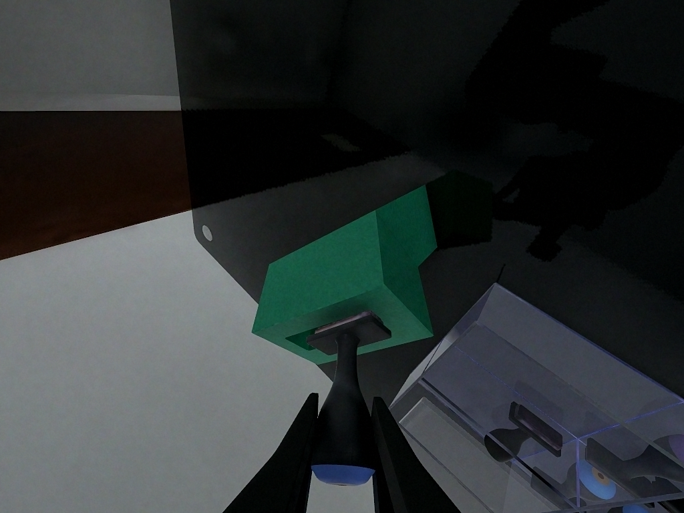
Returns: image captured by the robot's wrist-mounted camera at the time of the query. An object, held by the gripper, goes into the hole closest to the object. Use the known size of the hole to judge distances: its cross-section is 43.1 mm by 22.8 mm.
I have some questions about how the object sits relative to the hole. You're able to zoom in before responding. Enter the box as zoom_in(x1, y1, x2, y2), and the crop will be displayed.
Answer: zoom_in(170, 160, 520, 510)
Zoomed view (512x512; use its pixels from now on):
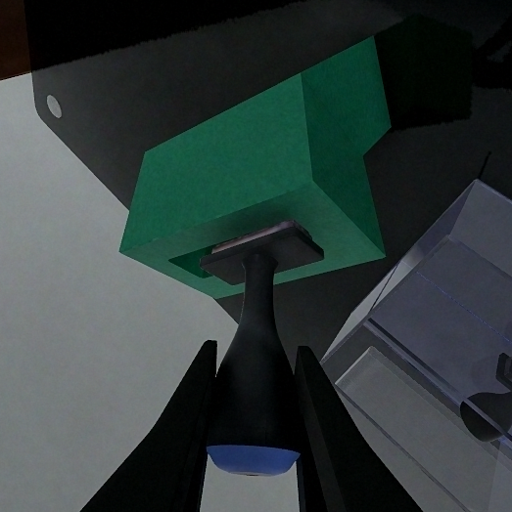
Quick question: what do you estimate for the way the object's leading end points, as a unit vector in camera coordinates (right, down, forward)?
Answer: [0.05, -0.71, 0.70]
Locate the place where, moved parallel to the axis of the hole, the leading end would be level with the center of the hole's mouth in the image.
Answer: (260, 225)
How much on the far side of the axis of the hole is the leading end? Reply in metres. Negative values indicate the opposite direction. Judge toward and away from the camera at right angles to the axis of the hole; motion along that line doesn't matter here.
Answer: -0.0270
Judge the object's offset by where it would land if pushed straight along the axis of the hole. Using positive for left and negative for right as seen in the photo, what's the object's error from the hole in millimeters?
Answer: -12.9 mm
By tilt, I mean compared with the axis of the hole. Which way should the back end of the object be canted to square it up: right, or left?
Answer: It should be canted right.
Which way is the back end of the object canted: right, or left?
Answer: It's canted left.
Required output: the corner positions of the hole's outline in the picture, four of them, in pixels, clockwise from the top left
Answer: (166, 260), (253, 231), (285, 255), (202, 278)
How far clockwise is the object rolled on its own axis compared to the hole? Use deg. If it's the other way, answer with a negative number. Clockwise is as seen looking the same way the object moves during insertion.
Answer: -3
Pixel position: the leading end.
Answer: (260, 239)
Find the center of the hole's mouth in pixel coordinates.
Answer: (225, 257)
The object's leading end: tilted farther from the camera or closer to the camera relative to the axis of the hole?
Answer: farther
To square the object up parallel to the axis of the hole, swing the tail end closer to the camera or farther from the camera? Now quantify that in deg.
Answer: farther, 2°
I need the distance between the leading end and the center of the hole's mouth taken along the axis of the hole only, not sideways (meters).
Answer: 0.0056 m
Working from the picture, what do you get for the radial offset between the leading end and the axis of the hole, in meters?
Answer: 0.0299 m
